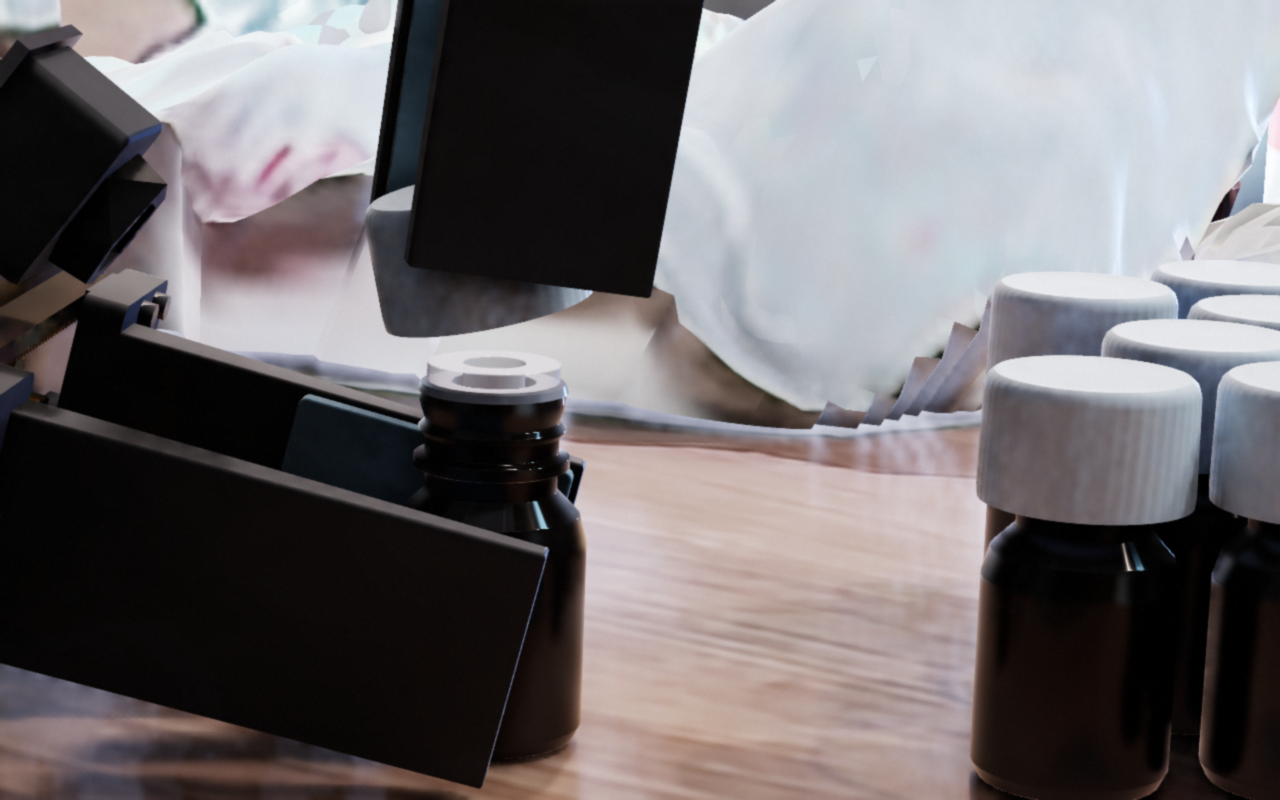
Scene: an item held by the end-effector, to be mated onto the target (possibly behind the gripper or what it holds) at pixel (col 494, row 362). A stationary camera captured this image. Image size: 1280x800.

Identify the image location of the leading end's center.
(489, 308)

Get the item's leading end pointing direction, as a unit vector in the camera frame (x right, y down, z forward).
[0.18, 0.96, 0.22]

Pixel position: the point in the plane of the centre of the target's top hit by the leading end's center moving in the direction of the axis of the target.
(488, 355)

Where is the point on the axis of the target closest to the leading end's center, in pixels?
(495, 315)

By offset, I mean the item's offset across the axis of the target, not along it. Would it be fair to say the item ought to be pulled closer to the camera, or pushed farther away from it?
pulled

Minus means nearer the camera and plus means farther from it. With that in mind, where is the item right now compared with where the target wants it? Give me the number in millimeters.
+4.9 mm

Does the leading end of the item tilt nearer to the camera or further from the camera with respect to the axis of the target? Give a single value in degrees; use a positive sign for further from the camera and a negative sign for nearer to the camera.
1.5

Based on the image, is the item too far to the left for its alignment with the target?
Yes

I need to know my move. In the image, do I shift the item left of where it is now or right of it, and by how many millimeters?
Right of it, 0.8 mm
